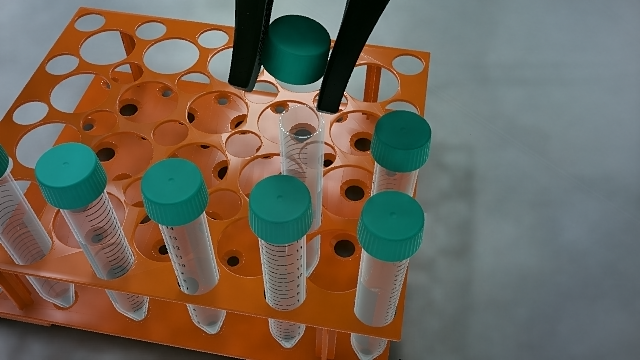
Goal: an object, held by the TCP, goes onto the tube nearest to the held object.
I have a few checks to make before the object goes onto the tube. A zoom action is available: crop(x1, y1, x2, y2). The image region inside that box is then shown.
crop(230, 0, 400, 170)
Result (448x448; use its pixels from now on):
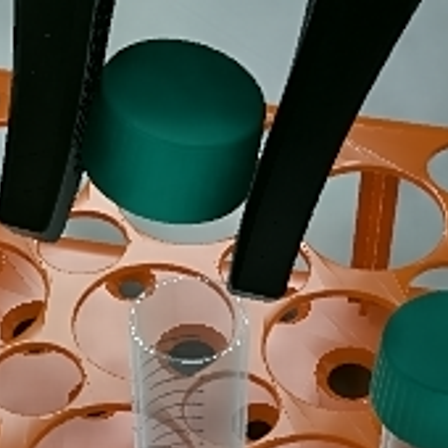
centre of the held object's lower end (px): (167, 163)
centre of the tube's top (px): (189, 319)
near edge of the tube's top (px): (190, 365)
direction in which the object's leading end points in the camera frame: [-0.21, 0.59, 0.78]
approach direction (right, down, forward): [-0.02, 0.61, 0.79]
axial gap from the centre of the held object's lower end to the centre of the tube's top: 26.9 mm
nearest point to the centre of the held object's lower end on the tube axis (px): (188, 166)
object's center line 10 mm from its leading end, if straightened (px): (166, 97)
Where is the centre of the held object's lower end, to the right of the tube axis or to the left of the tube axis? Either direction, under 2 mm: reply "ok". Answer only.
left
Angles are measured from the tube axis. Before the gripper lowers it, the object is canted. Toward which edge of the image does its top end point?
Right
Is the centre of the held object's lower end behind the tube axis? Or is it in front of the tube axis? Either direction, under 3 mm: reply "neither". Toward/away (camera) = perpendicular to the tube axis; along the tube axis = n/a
neither
